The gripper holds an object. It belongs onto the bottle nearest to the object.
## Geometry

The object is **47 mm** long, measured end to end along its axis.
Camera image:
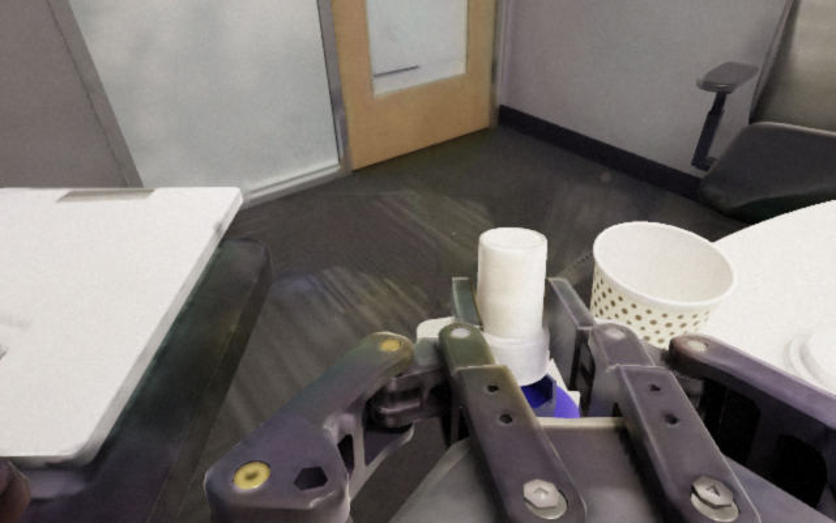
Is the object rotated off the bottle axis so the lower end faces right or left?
Right
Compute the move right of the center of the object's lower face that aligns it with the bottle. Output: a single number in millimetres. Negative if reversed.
8
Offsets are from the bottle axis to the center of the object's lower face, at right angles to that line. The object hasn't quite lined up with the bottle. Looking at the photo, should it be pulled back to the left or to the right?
It should be pulled back to the right.
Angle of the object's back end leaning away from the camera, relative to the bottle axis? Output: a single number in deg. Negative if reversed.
13
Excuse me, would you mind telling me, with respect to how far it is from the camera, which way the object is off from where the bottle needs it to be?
Too near the camera
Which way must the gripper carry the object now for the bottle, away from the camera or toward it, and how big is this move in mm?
Away from the camera, 5 mm.
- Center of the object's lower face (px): (506, 362)
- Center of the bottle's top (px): (527, 385)
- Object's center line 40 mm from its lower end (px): (512, 257)
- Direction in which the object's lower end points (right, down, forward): [0.02, 0.92, 0.38]
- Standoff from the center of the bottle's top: 16 mm
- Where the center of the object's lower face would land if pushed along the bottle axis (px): (503, 391)
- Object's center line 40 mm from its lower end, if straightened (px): (516, 273)
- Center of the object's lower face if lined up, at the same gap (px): (531, 357)
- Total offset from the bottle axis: 10 mm
